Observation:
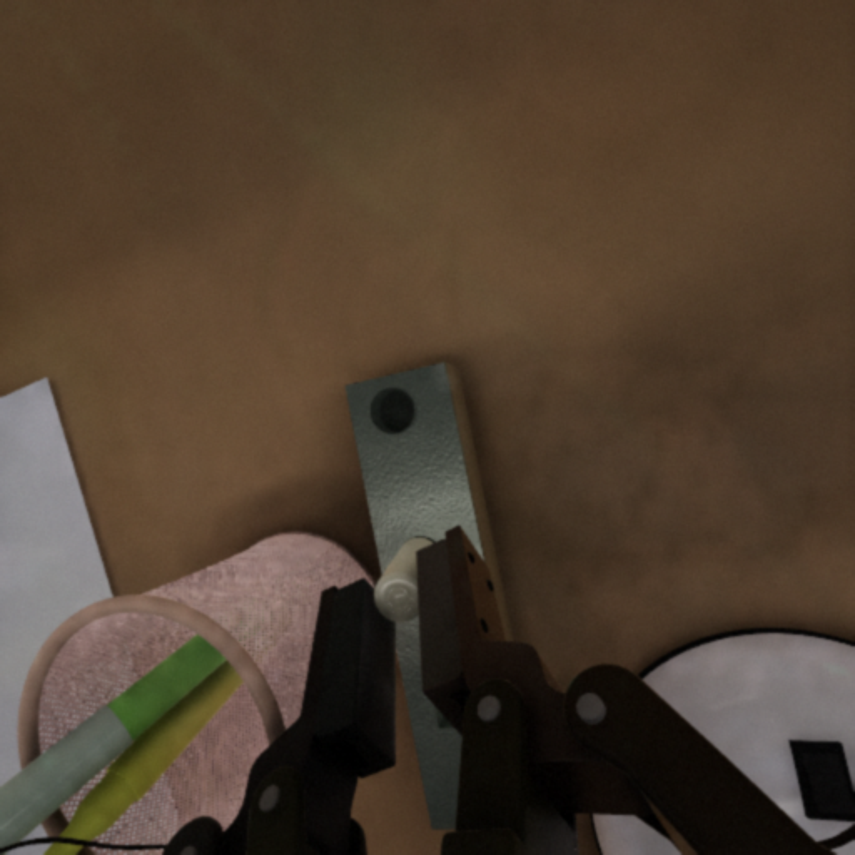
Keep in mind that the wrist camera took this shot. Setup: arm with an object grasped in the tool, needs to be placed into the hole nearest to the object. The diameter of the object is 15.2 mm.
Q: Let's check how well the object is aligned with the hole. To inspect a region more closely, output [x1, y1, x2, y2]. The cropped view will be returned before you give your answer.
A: [310, 490, 480, 660]
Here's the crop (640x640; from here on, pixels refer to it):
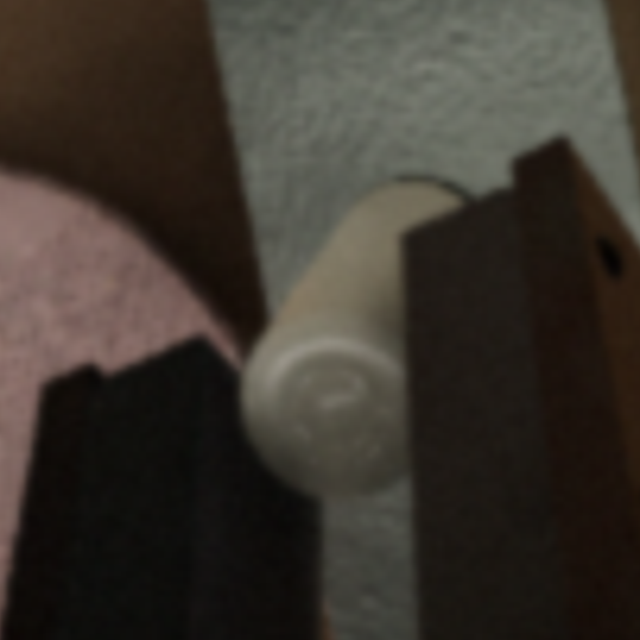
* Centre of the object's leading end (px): (414, 258)
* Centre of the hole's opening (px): (421, 263)
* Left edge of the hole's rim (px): (335, 258)
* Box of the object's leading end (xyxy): [335, 179, 493, 336]
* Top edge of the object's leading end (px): (413, 179)
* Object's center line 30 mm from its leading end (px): (355, 368)
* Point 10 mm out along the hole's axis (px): (396, 292)
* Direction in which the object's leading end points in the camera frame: [0.14, -0.04, 0.99]
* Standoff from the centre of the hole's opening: 8.8 mm
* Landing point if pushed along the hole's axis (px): (435, 234)
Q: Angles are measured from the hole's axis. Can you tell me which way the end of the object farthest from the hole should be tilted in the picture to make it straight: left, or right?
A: Left
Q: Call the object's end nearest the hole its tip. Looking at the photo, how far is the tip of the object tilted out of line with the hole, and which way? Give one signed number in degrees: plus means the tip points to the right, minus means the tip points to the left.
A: -5°
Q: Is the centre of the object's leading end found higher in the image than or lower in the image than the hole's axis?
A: Higher
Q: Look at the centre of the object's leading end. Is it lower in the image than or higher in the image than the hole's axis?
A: Higher
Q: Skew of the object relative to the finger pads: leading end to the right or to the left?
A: Left
